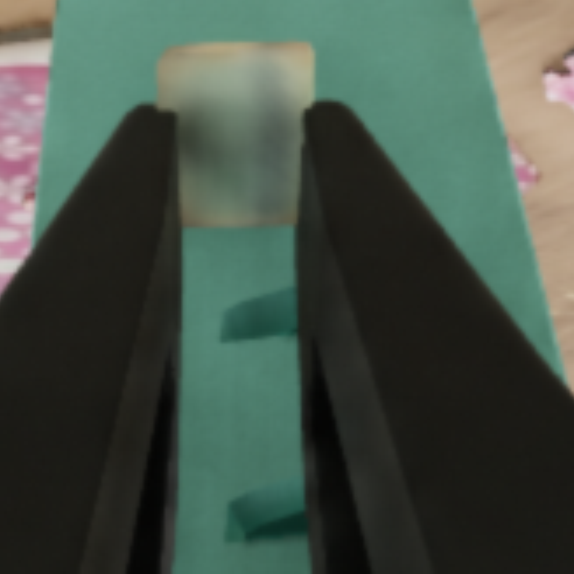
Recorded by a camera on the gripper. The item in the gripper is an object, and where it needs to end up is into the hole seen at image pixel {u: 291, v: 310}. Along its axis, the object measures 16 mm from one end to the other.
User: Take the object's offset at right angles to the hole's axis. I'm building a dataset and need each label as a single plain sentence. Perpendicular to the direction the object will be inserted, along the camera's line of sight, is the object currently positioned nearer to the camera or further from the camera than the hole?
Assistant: It is positioned nearer to the camera.
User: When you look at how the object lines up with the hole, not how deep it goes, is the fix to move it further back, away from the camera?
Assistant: Yes
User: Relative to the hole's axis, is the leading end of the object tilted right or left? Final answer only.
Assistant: left
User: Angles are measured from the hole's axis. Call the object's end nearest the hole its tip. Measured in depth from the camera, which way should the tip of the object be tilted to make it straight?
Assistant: Away from the camera
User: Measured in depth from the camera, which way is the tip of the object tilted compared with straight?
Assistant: Toward the camera
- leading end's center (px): (235, 220)
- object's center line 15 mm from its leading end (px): (235, 56)
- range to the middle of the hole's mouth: 11.5 cm
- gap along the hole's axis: 35 mm
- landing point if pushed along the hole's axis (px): (297, 408)
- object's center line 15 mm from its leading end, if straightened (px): (194, 97)
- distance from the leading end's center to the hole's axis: 10 mm
